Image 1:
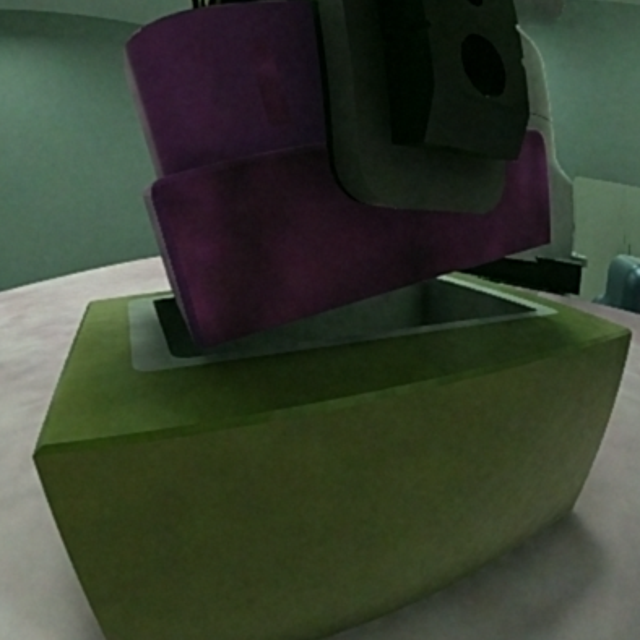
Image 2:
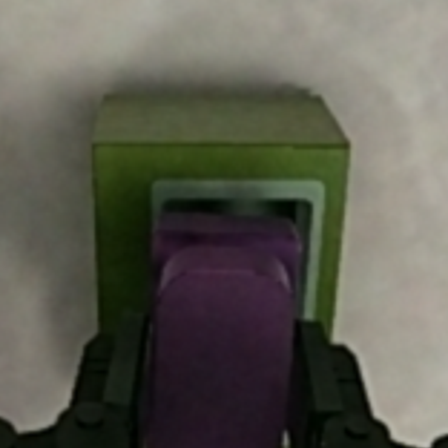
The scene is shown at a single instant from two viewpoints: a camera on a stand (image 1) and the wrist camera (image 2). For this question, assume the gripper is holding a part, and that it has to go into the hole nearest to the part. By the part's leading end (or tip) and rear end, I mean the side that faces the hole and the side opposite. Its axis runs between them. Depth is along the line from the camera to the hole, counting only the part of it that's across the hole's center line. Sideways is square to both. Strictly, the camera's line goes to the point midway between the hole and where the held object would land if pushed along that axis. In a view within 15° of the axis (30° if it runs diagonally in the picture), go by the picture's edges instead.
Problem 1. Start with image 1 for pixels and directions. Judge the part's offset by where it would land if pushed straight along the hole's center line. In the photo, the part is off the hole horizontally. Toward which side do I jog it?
The left side
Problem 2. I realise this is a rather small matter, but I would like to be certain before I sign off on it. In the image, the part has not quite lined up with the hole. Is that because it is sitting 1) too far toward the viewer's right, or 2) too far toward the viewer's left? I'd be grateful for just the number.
1
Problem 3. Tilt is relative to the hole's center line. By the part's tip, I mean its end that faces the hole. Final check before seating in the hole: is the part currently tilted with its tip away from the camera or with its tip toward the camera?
It is tilted with its tip 9° away from the camera.
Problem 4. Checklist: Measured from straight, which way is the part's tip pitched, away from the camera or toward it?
The tip is pitched 9° away from the camera.
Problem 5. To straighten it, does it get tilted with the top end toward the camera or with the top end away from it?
Top away
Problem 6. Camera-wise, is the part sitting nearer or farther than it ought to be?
nearer
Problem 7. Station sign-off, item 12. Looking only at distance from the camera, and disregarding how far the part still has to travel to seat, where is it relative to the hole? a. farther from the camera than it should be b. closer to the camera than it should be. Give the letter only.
b
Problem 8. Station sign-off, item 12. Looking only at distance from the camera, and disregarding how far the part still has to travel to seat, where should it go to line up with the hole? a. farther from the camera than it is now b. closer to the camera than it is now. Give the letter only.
a
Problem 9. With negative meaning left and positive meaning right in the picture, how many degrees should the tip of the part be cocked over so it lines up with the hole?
-8°
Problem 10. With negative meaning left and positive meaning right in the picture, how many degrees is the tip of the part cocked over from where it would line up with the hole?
8°
